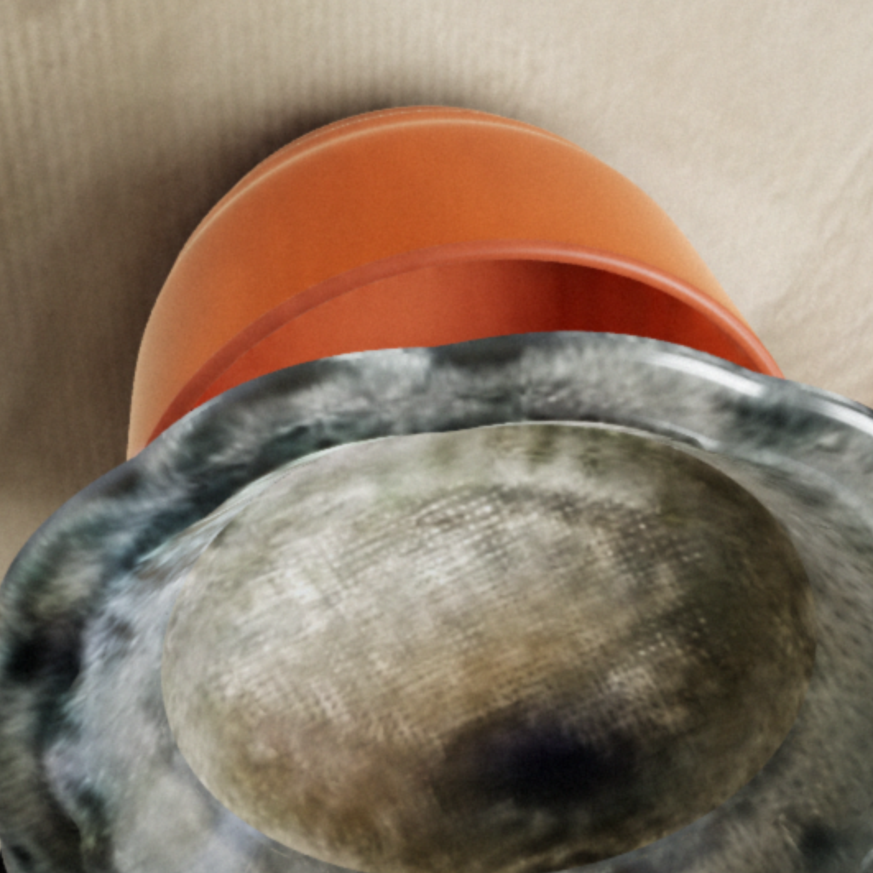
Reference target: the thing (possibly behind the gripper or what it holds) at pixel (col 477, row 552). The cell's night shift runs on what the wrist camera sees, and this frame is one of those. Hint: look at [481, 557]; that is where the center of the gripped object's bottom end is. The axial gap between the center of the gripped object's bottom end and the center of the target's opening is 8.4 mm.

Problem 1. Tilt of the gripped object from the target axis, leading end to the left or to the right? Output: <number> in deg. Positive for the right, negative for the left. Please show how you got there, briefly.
Leading end at [481, 557]
20 mm back along its center line: [495, 703]
If it were straight, that would be at [520, 699]
The difference has a component of 25.3 px to the left
At about 11.08 px/mm, that's 25.3 / 11.08 = 2.3 mm
Its back end leans asin(2.3 / 20) = 7° that way, so its leading end points to the right
Answer: 7
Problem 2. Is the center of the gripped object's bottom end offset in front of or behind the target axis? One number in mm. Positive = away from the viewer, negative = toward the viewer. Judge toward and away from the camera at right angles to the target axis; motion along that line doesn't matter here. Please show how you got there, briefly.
Leading end at [481, 557], target at [477, 552]
Gap along the axis ≈ 8.4 mm
Pushed straight in, it lands at [466, 505]
Its miss has a component of 47.5 px toward the viewer
Scale that way ≈ 7.15 px/mm
Offset = 47.5 / 7.15 = 6.6 mm
Answer: -6.6
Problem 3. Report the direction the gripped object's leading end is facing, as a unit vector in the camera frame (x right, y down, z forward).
[-0.08, -0.63, 0.77]
